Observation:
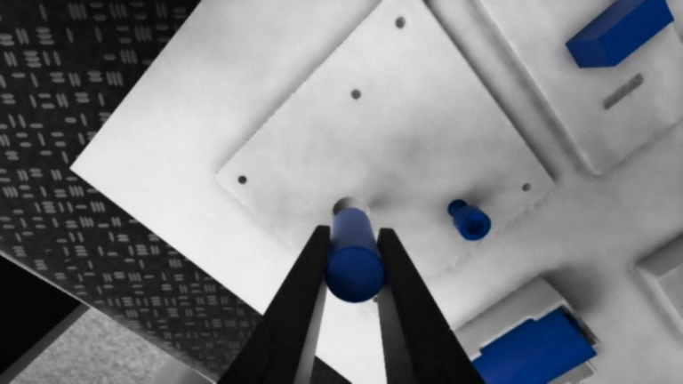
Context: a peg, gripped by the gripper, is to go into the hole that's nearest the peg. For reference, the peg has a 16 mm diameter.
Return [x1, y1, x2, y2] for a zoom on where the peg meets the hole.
[240, 180, 440, 380]
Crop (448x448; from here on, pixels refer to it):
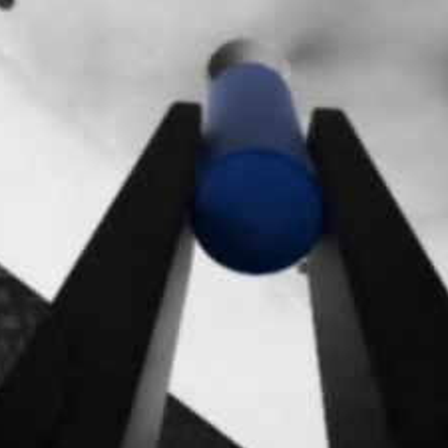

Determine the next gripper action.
Swing the peg's rear end 12° to the far side, pivoting on its leading end. Then push it straight in.
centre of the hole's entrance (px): x=247, y=76
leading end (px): x=249, y=103
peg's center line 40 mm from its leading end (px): x=254, y=184
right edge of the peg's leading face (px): x=291, y=99
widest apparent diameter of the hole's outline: 83 px
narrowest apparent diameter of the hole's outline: 75 px
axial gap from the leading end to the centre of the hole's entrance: 13 mm
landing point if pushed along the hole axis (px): x=246, y=74
